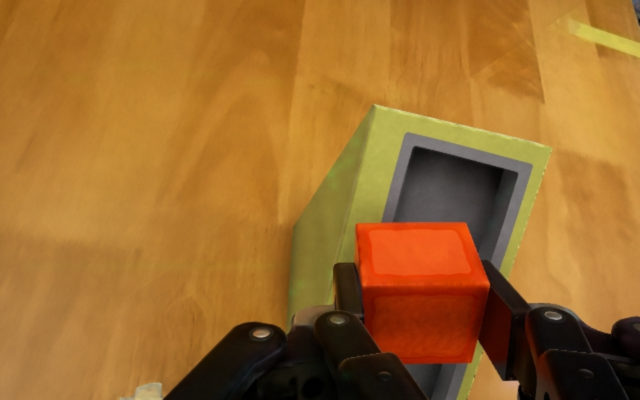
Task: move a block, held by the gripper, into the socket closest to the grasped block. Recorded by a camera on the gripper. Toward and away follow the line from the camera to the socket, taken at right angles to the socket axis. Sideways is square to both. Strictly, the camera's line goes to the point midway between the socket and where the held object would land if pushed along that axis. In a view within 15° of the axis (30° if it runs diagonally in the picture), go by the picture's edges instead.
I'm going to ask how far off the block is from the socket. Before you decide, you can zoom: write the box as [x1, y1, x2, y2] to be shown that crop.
[220, 40, 580, 400]
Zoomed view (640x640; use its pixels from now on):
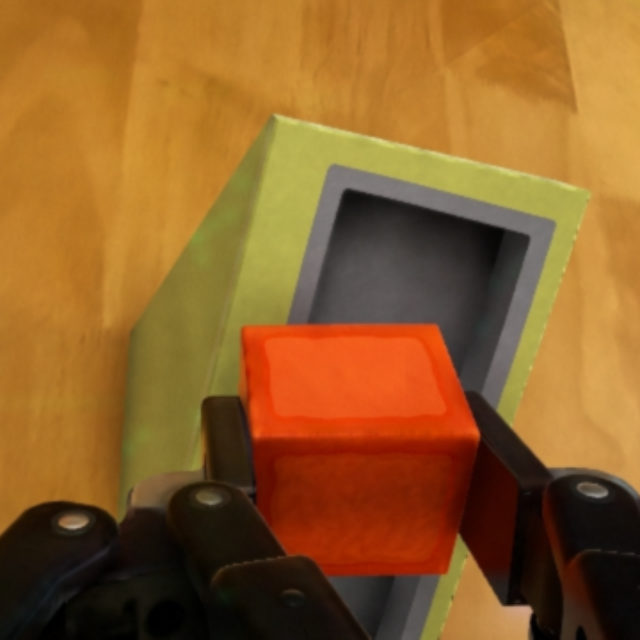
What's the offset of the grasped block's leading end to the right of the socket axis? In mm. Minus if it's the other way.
-23
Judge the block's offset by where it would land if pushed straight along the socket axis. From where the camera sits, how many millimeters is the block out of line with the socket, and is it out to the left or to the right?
23 mm, to the left
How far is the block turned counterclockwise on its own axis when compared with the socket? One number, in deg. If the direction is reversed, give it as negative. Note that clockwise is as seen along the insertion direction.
13
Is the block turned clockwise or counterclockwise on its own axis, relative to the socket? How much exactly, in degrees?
13 deg counterclockwise
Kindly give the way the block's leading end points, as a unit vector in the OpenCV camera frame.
[-0.02, -0.60, 0.80]
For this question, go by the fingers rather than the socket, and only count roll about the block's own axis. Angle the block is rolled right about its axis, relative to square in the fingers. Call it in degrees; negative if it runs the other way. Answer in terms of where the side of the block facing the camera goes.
-1
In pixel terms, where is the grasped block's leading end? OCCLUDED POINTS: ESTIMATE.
[330, 395]
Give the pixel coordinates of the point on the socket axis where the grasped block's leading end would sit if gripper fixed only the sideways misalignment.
[431, 330]
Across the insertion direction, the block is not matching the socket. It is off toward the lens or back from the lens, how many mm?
Back from the lens, 3 mm.
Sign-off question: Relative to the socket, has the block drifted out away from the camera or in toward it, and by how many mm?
Out away from the camera, 3 mm
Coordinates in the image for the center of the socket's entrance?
[410, 303]
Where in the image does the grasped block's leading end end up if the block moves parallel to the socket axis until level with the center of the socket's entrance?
[321, 361]
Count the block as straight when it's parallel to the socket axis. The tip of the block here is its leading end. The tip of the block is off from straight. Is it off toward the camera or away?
toward
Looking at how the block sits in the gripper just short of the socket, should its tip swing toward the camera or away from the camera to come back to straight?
Its tip should swing 24° away from the camera.
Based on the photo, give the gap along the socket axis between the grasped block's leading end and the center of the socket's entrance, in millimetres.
22
